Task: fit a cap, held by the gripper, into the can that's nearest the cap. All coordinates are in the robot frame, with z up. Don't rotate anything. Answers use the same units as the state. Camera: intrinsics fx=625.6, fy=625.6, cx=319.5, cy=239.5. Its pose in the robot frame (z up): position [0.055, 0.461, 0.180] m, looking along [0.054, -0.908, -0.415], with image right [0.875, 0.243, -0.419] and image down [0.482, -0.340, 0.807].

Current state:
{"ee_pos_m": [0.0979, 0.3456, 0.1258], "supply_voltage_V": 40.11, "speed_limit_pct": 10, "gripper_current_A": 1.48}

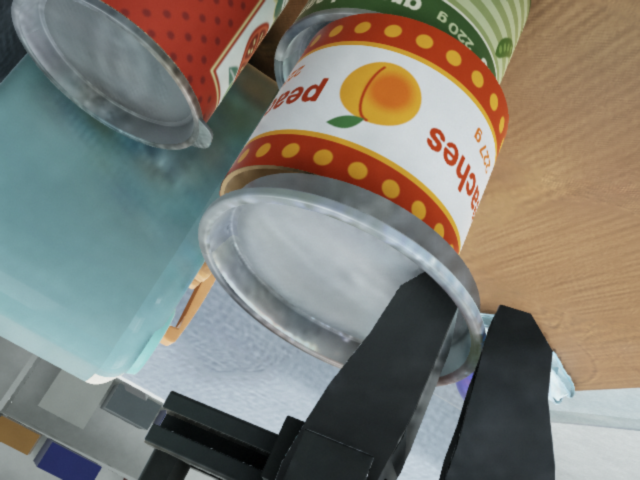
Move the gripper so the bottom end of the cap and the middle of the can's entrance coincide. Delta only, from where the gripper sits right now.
[-0.0046, -0.0242, -0.0141]
